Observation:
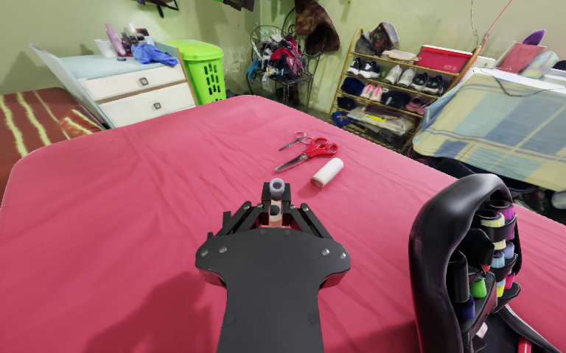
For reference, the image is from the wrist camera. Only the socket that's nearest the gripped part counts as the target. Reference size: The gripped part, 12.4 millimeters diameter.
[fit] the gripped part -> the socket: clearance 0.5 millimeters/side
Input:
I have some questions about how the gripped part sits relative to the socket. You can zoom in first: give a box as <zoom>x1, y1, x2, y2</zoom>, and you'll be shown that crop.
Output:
<zoom>220, 140, 320, 240</zoom>
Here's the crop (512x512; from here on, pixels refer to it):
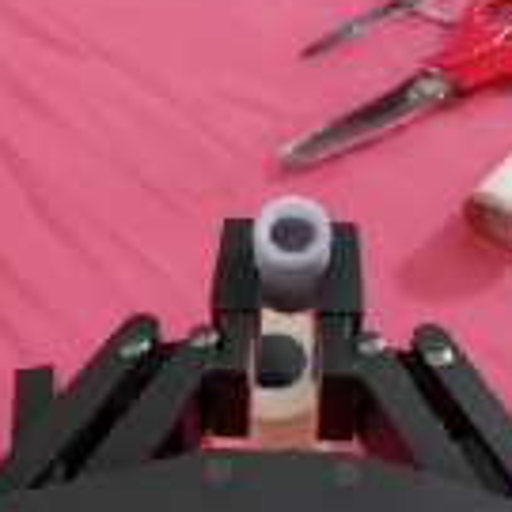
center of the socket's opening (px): [274, 360]
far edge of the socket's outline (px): [275, 332]
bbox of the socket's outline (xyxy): [241, 332, 306, 389]
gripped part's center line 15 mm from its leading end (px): [291, 253]
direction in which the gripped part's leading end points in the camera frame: [-0.05, 0.44, 0.90]
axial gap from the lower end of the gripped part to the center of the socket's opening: 24.4 mm
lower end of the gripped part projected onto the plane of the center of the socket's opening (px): [286, 359]
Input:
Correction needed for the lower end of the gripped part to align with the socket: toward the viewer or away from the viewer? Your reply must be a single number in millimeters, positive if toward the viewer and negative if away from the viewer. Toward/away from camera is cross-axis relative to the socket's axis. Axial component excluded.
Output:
0.1
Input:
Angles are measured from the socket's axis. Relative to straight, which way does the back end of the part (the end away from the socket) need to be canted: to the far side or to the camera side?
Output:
Far side
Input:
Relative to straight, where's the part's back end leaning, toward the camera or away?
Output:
It's leaning toward the camera.
